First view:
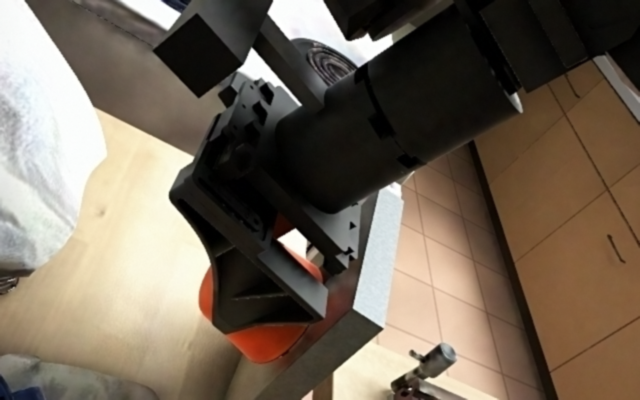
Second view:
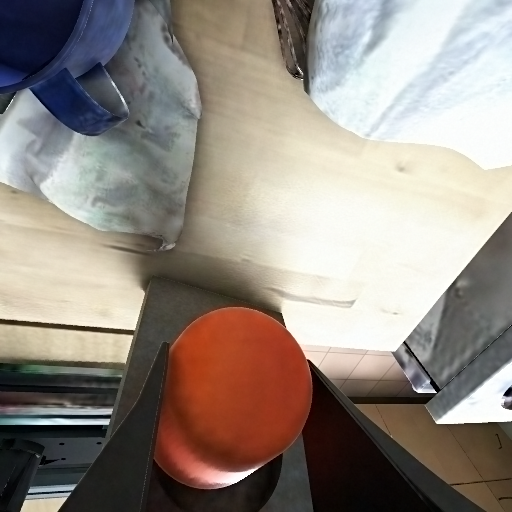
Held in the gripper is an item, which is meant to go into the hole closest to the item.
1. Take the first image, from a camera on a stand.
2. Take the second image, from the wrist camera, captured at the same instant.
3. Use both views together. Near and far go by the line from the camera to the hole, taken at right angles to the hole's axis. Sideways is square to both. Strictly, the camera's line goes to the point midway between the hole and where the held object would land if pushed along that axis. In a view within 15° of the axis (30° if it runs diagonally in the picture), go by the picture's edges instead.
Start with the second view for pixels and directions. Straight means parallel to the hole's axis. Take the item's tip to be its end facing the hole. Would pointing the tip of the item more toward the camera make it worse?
No
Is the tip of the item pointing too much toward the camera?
No
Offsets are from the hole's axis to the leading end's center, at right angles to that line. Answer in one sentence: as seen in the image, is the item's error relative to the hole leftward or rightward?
Its error is leftward.
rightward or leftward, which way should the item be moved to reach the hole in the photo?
rightward
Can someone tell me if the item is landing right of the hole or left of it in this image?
It's landing left of it.
